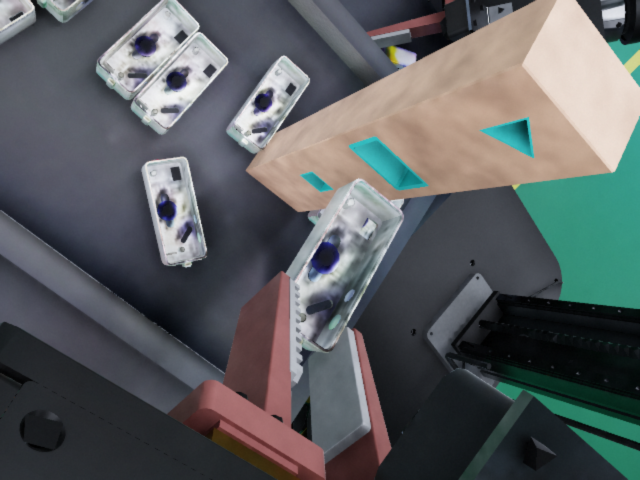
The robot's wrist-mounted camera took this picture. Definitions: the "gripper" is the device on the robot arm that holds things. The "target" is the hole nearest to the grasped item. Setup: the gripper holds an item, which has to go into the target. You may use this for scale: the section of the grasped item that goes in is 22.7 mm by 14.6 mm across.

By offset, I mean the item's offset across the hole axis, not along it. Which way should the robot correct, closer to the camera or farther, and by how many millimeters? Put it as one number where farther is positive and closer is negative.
+14 mm

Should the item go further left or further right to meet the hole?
left

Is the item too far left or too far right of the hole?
right

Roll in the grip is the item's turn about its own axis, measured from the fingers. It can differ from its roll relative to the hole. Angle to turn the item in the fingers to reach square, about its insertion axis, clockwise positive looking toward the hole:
+6.7°

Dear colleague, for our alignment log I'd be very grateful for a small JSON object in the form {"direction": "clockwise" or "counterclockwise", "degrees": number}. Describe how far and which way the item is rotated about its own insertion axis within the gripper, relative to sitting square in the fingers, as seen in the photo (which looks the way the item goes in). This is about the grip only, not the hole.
{"direction": "counterclockwise", "degrees": 6.7}

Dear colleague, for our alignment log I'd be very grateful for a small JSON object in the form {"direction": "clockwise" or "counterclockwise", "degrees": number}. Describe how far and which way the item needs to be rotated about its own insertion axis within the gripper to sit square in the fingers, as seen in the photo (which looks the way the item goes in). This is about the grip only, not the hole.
{"direction": "clockwise", "degrees": 6.7}

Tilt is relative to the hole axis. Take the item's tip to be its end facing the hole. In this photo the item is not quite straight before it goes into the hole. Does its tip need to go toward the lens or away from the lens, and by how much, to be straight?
Toward the lens, 4.9°

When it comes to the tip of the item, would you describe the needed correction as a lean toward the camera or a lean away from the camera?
Toward

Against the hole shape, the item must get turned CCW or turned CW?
CW

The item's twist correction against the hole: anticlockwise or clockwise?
The twist correction is clockwise.

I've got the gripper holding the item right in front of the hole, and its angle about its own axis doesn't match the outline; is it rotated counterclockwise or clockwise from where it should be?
It's rotated 6.6° counterclockwise from where it should be.
